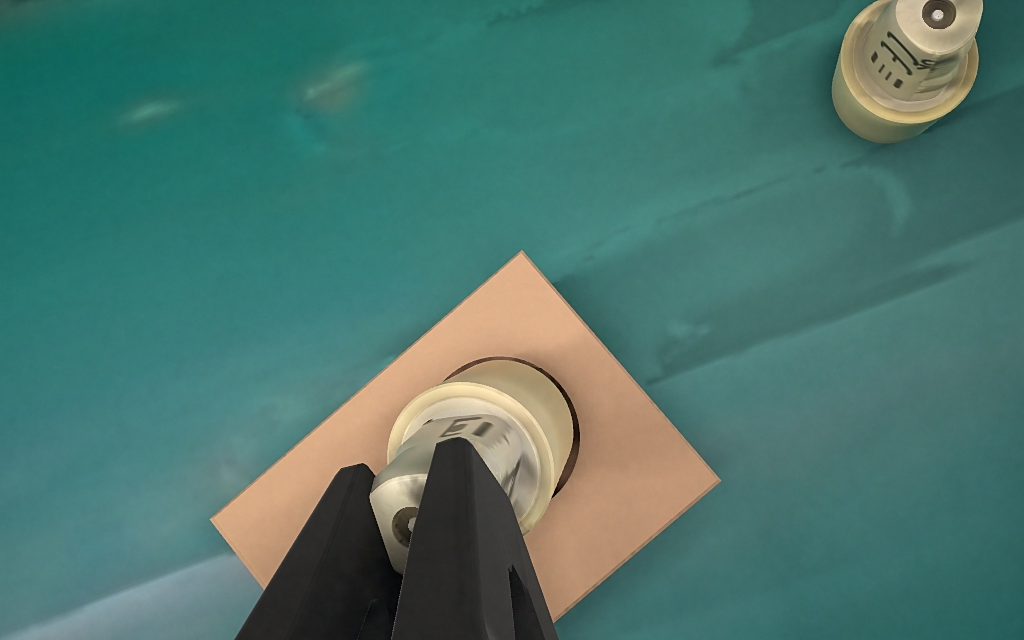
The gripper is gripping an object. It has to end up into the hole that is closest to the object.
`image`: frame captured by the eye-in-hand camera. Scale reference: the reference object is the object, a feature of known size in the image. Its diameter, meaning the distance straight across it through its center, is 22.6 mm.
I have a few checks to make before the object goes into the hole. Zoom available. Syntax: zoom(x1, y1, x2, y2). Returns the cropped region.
zoom(320, 240, 680, 600)
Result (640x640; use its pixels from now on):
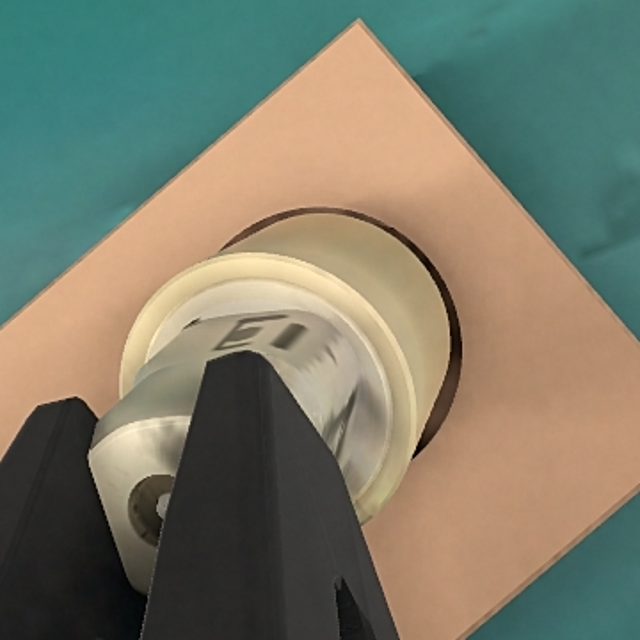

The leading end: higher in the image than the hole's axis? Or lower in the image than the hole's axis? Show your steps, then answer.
Leading end at [331, 331], hole at [320, 348]
Gap along the axis ≈ 5.4 mm
Pushed straight in, it lands at [339, 331]
Its miss has a component of 16.7 px toward the top of the picture
Scale that way ≈ 11.97 px/mm
Offset = 16.7 / 11.97 = 1.4 mm
Final answer: Higher

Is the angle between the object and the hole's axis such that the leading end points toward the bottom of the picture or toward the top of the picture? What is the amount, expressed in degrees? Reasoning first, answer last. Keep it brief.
Leading end at [331, 331]
10 mm back along its center line: [299, 366]
If it were straight, that would be at [314, 330]
The difference has a component of 35.9 px toward the bottom of the picture
At about 13.12 px/mm, that's 35.9 / 13.12 = 2.7 mm
Its tail end leans asin(2.7 / 10) = 16° that way, so its leading end points toward the top of the picture
Final answer: 16° up
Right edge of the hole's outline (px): [463, 348]
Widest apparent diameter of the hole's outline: 286 px
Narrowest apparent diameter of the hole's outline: 277 px
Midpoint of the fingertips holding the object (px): [185, 427]
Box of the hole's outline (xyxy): [182, 207, 462, 491]
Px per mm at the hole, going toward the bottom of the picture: 12.0
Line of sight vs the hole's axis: 8°
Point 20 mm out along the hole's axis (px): [285, 349]
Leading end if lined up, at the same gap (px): [312, 348]
